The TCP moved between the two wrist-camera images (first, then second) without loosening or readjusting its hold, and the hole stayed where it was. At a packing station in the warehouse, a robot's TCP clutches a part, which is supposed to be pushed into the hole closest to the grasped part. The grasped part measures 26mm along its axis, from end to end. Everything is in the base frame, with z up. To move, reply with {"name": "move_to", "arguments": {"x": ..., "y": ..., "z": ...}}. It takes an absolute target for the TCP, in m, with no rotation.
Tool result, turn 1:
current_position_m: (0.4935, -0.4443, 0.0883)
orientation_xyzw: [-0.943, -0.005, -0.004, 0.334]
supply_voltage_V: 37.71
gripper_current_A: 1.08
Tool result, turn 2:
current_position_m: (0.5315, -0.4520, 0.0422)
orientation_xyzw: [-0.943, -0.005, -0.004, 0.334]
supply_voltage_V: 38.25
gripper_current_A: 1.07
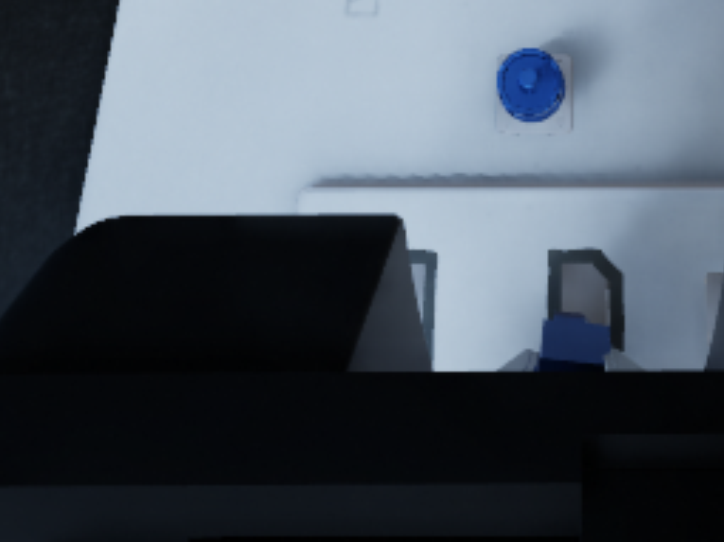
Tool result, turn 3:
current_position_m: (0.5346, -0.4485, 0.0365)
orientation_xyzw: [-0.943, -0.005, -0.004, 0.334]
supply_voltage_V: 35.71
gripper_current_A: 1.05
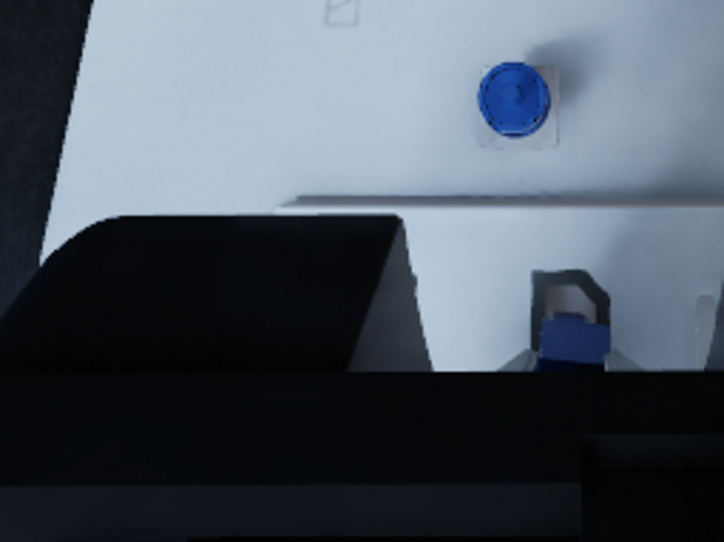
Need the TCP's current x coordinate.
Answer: 0.5346 m
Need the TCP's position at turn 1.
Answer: (0.4935, -0.4443, 0.0883)
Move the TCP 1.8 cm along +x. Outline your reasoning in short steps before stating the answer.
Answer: Now at (0.5346, -0.4485, 0.0365)
Move by (0.0180, 0.0000, 0.0000)
x: 0.5346 + 0.0180 = 0.5526
y: -0.4485 + 0.0000 = -0.4485
z: 0.0365 + 0.0000 = 0.0365
Answer: {"name": "move_to", "arguments": {"x": 0.5526, "y": -0.4485, "z": 0.0365}}
